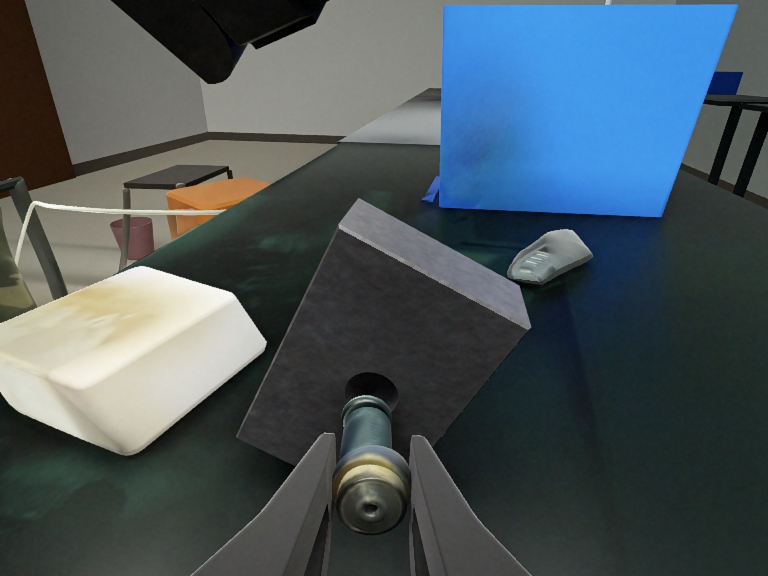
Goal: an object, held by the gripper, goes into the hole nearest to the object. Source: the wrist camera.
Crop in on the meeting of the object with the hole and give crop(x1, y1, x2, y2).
crop(230, 270, 490, 530)
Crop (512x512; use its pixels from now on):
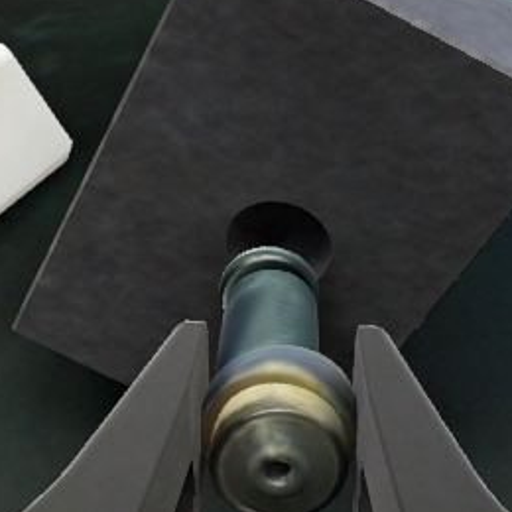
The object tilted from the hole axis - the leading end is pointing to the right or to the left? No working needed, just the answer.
Left
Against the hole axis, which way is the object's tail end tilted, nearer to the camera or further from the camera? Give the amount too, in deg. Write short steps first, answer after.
Leading end at (269, 289)
30 mm back along its center line: (262, 440)
If it were straight, that would be at (221, 472)
The difference has a component of 36.0 px nearer to the camera
At about 5.99 px/mm, that's 36.0 / 5.99 = 6.0 mm
Its tail end leans asin(6.0 / 30) = 12° that way, so its leading end points further from the camera
Answer: 12 degrees nearer
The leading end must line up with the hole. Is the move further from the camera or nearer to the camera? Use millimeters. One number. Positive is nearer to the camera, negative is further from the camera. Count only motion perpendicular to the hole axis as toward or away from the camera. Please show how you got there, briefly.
Leading end at (269, 289), hole at (279, 246)
Gap along the axis ≈ 6.6 mm
Pushed straight in, it lands at (276, 259)
Its miss has a component of 13.1 px further from the camera
Scale that way ≈ 5.2 px/mm
Offset = 13.1 / 5.2 = 2.5 mm
Answer: 2.5
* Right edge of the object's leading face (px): (317, 299)
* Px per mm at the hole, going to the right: 6.7
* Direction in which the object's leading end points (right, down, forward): [-0.01, -0.28, 0.96]
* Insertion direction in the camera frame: [0.15, -0.43, 0.89]
